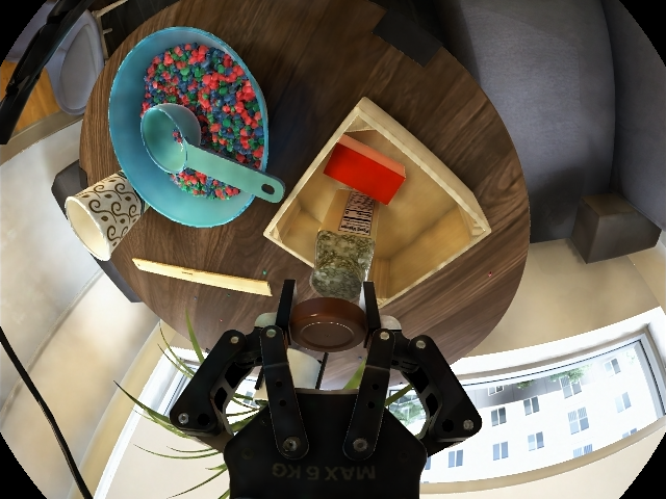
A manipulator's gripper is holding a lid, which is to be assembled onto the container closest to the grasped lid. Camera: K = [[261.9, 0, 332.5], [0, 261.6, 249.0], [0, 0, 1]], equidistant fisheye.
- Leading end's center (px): (327, 319)
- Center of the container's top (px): (335, 286)
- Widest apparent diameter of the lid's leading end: 76 px
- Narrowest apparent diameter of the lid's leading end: 41 px
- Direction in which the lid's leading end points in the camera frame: [0.03, -0.66, 0.75]
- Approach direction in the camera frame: [0.20, -0.63, 0.75]
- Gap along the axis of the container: 28.6 mm
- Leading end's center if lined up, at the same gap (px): (326, 321)
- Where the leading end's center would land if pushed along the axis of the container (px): (337, 284)

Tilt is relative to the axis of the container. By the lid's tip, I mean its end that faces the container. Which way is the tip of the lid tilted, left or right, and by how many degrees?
Left, 10 degrees

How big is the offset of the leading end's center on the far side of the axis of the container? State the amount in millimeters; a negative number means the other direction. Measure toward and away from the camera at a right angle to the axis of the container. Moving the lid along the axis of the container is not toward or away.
-1.9

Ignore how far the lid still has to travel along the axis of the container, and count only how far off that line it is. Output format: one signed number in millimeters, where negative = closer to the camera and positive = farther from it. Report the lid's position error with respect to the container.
-1.9
